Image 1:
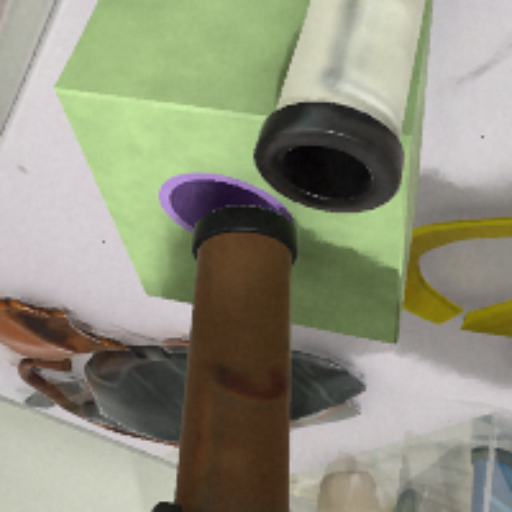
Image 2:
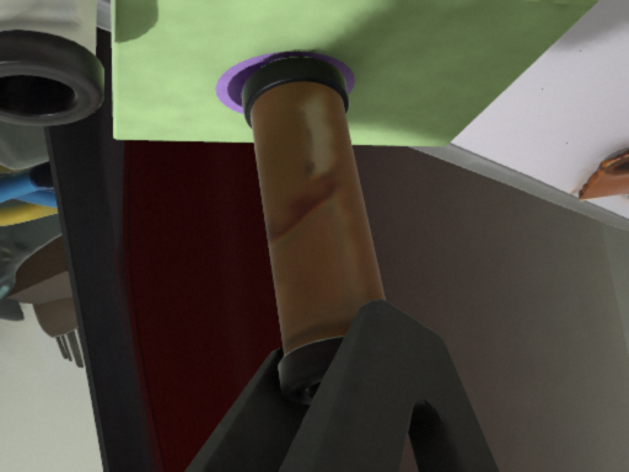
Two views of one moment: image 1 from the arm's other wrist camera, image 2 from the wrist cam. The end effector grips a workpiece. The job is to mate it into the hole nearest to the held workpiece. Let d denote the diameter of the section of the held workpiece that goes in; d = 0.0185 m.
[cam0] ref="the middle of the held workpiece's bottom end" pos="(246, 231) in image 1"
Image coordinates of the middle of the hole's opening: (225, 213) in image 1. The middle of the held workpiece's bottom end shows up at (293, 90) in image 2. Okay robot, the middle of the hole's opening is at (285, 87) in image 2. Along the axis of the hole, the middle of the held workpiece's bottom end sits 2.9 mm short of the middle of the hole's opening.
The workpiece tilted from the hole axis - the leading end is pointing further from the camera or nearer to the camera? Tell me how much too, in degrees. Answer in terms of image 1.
Further, 4°
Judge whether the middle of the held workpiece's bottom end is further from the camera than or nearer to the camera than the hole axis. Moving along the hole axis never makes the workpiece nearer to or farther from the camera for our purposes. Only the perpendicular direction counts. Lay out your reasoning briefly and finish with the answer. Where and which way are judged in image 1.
Image 1: leading end at (246, 231), hole at (225, 213)
Image 2: leading end at (293, 90), hole at (285, 87)
Let g be the gap along the axis, d the offset away from image 1's camera, and s the offset to the right in image 1
s ≈ 4.4 mm
In image 1 it looks 2.1 mm out along the axis: 0.88 g + 0.47 d - 0.01 s = 2.1
In image 2 it looks 1.4 mm across the axis (right is positive): 0.86 d + 0.5 s = 1.4
Solving: g = 2.9 mm, d = -0.9 mm
So: Nearer
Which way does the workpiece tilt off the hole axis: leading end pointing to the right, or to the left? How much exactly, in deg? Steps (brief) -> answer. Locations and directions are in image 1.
Leading end at (246, 231)
30 mm back along its center line: (236, 405)
If it were straight, that would be at (198, 402)
The difference has a component of 36.6 px to the right
At about 6.56 px/mm, that's 36.6 / 6.56 = 5.6 mm
Its tail end leans asin(5.6 / 30) = 11° that way, so its leading end points to the left
So: Left, 11°
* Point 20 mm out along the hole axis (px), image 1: (194, 317)
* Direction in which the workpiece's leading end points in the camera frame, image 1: [0.05, -0.73, 0.68]
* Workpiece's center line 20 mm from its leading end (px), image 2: (307, 187)
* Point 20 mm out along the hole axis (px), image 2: (294, 190)
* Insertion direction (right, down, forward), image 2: [-0.09, -0.96, 0.28]
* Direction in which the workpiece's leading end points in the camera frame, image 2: [-0.12, -0.88, 0.46]
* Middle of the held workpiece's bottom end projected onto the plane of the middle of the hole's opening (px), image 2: (292, 75)
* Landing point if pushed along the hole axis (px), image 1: (249, 217)
